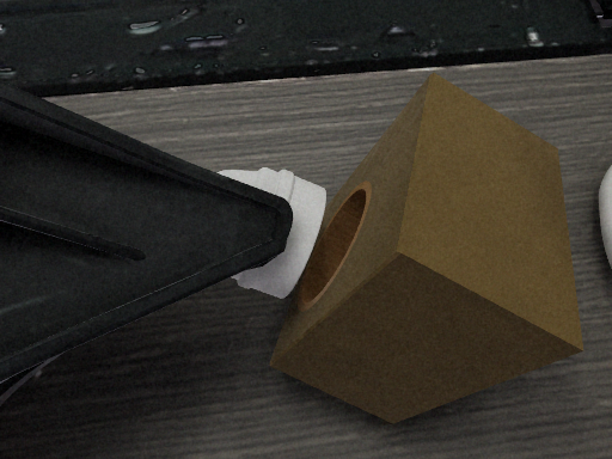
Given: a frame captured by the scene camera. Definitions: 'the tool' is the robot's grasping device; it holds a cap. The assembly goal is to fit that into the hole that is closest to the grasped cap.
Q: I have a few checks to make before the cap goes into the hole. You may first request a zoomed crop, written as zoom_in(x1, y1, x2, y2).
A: zoom_in(240, 150, 460, 370)
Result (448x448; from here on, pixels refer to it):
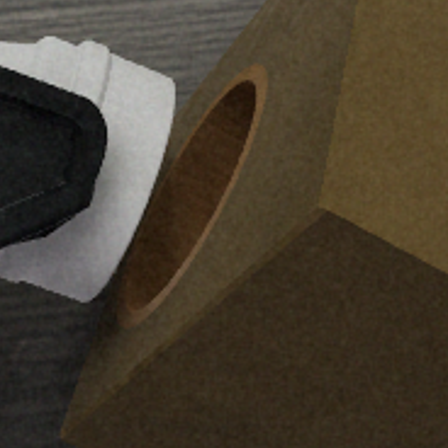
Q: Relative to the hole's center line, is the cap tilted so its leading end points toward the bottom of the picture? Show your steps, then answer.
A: Leading end at (126, 189)
10 mm back along its center line: (59, 164)
If it were straight, that would be at (63, 156)
The difference has a component of 8.1 px toward the bottom of the picture
At about 7.18 px/mm, that's 8.1 / 7.18 = 1.1 mm
Its tail end leans asin(1.1 / 10) = 6° that way, so its leading end points toward the top of the picture
Answer: no
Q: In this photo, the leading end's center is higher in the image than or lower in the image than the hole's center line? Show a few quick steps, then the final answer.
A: Leading end at (126, 189), hole at (187, 193)
Gap along the axis ≈ 8.3 mm
Pushed straight in, it lands at (177, 215)
Its miss has a component of 24.1 px toward the bottom of the picture
Scale that way ≈ 7.0 px/mm
Offset = 24.1 / 7.0 = 3.4 mm
Answer: lower
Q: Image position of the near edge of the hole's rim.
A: (217, 207)
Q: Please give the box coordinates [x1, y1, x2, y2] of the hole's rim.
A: [125, 80, 256, 310]
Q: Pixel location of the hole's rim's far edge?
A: (164, 183)
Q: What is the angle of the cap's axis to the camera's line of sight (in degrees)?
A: 79°
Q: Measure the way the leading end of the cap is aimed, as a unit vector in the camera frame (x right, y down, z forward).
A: [0.92, 0.36, 0.18]
